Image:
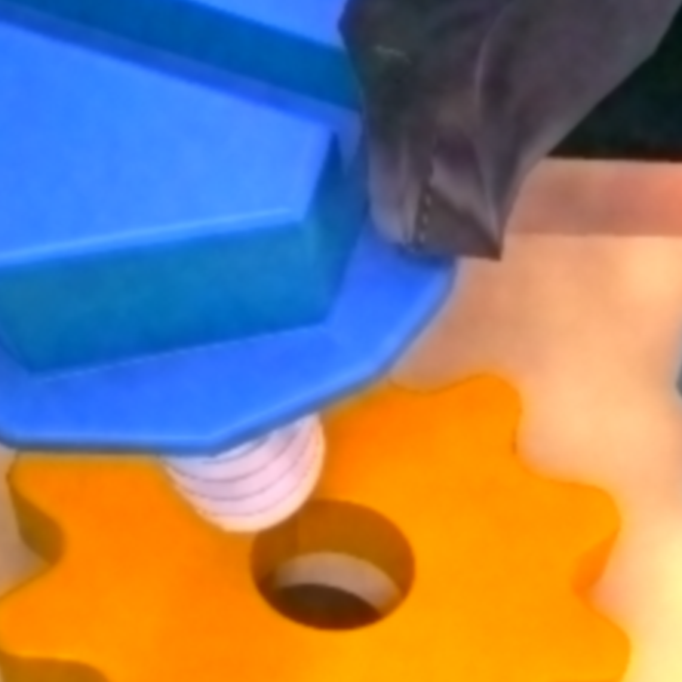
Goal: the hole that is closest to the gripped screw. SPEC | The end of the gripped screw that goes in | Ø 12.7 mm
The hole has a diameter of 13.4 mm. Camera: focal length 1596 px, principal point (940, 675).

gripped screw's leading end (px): (250, 469)
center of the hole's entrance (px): (333, 562)
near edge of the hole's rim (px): (332, 630)
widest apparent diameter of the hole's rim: 166 px
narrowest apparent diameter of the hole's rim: 130 px
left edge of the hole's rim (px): (249, 558)
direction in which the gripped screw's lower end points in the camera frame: [-0.27, 0.22, 0.94]
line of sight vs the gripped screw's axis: 21°
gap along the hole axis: 13 mm
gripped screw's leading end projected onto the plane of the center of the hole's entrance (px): (251, 554)
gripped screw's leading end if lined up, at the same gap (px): (340, 479)
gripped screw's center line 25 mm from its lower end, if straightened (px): (249, 255)
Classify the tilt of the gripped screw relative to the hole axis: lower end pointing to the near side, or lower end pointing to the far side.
far side
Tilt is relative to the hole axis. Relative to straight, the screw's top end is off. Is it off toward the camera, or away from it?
toward
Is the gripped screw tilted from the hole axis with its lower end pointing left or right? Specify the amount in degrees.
6° right
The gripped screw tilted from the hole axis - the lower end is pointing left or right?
right
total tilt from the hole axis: 16°
